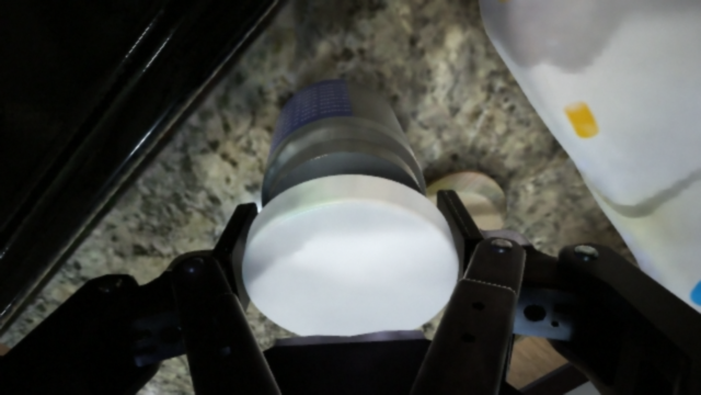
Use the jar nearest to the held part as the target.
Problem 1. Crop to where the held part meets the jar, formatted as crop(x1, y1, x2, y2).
crop(200, 85, 510, 395)
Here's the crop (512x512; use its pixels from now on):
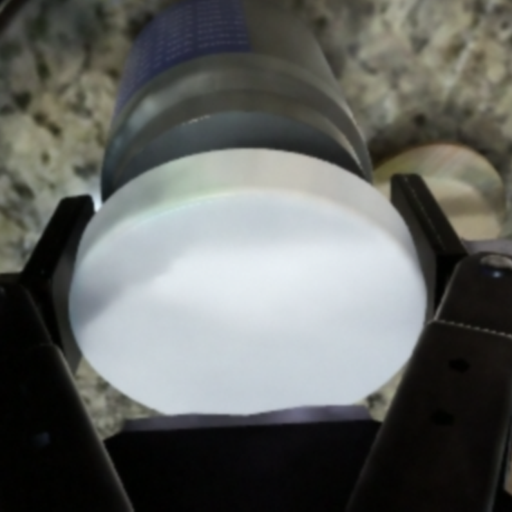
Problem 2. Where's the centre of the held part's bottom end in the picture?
(247, 284)
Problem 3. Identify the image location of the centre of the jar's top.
(242, 235)
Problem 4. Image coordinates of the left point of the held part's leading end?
(78, 293)
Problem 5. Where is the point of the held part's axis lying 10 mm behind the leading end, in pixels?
(247, 325)
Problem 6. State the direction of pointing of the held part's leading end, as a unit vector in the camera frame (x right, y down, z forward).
[-0.01, -0.63, 0.78]
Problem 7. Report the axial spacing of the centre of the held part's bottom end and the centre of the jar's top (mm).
15.9
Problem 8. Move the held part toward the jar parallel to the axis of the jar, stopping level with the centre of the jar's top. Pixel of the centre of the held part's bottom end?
(243, 237)
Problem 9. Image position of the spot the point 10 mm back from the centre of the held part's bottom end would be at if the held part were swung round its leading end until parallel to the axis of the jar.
(250, 319)
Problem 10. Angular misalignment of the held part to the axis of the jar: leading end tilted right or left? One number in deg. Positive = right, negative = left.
3
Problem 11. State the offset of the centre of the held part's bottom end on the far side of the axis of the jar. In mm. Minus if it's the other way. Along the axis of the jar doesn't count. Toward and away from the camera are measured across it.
0.4
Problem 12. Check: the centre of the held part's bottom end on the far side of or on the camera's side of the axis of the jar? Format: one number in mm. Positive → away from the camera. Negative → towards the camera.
0.4
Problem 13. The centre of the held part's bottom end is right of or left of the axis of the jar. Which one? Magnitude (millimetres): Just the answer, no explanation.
0.1 mm right
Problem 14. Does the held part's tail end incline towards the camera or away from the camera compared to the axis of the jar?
away
